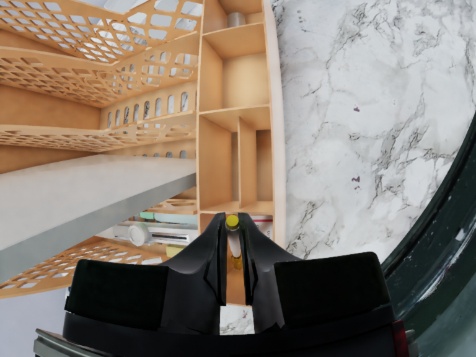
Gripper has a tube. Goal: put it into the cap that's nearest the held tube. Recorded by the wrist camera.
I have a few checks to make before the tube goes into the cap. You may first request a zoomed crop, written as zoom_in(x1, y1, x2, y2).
zoom_in(190, 210, 290, 310)
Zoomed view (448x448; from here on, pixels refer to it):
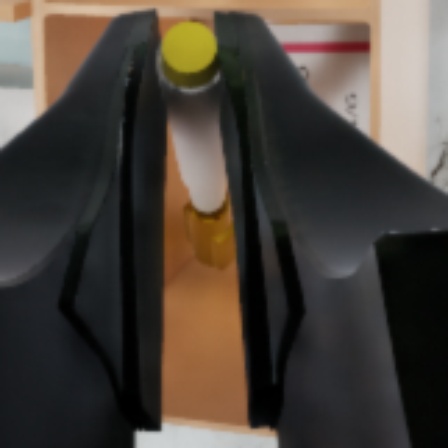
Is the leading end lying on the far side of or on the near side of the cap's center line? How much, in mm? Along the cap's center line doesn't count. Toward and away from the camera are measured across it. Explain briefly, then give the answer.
Leading end at (207, 196), cap at (208, 203)
Gap along the axis ≈ 10.3 mm
Pushed straight in, it lands at (209, 214)
Its miss has a component of 11.3 px to the near side
Scale that way ≈ 3.82 px/mm
Offset = 11.3 / 3.82 = 3.0 mm
Answer: 3.0 mm to the near side
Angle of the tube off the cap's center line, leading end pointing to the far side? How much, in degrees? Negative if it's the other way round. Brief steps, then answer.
If it were straight, the tube would be seen about 25° from end-on
It's seen about 12° from end-on
Its tail end leans 25 - 12 = 13° to the near side, so its leading end points to the far side
Answer: 13
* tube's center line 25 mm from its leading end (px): (204, 172)
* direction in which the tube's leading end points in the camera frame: [0.02, 0.51, 0.86]
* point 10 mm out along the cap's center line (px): (207, 185)
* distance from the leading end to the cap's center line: 3.0 mm
